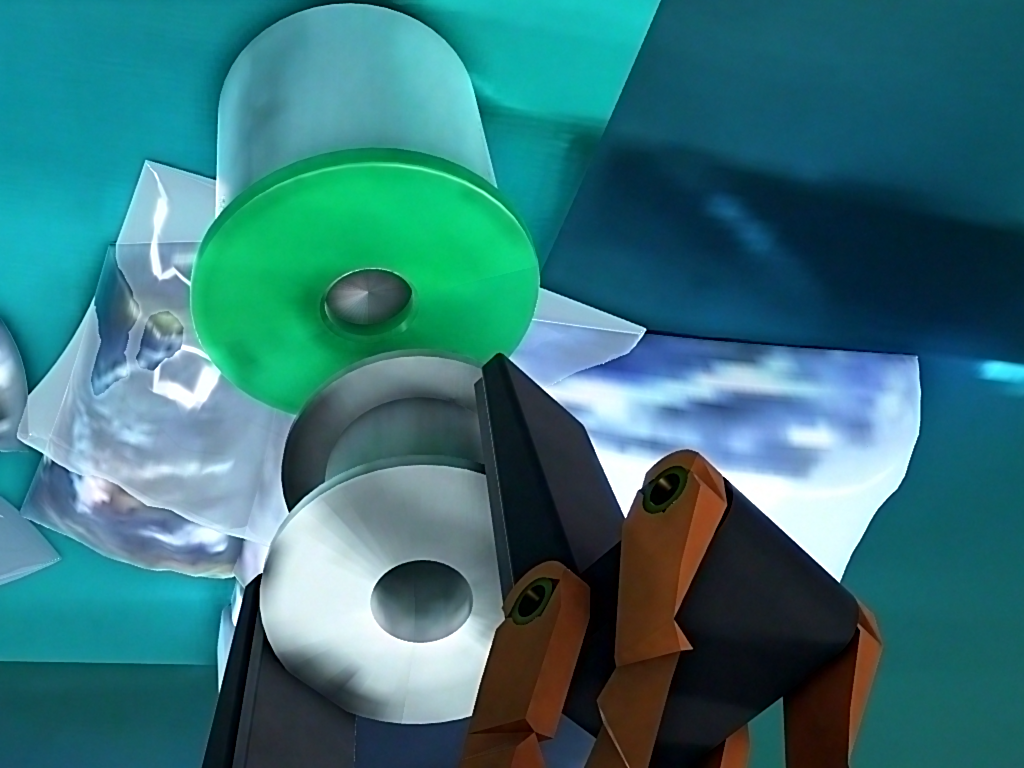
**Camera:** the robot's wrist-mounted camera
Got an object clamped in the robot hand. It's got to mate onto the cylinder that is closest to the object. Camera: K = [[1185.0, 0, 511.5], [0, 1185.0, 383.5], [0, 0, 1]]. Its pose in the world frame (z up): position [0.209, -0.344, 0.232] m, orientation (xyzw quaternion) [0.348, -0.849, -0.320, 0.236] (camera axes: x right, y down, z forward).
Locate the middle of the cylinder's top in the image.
(369, 306)
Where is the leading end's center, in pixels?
(418, 470)
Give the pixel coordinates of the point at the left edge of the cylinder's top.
(193, 332)
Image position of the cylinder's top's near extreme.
(346, 162)
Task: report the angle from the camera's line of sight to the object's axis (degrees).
31 degrees
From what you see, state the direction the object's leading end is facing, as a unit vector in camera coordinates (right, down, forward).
[-0.08, -0.45, 0.89]
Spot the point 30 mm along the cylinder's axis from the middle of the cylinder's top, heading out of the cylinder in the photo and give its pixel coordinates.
(386, 423)
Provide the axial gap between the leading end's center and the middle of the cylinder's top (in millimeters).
24.9 mm
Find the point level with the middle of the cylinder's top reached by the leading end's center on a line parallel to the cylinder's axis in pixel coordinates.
(403, 375)
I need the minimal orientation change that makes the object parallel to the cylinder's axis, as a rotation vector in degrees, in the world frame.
[-9, -18, 0]
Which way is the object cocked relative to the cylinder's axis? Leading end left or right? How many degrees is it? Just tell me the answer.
Right, 4 degrees
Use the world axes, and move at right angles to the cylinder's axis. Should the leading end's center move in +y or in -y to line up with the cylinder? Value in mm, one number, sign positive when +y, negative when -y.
-9.0
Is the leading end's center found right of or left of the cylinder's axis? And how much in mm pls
Right, 4.3 mm
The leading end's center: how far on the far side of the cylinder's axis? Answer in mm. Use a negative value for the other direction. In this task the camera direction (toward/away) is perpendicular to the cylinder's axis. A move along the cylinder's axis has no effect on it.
19.6
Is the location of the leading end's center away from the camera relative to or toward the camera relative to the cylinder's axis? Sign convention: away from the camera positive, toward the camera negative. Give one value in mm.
19.6
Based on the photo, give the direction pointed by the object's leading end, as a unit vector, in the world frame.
[-0.30, 0.15, -0.94]
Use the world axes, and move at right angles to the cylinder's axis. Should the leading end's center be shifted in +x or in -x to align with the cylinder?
+x
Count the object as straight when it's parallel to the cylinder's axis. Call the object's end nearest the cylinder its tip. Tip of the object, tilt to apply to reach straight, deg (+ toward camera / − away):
19°
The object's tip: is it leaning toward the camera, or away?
away
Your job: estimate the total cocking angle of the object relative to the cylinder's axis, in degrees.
20 degrees
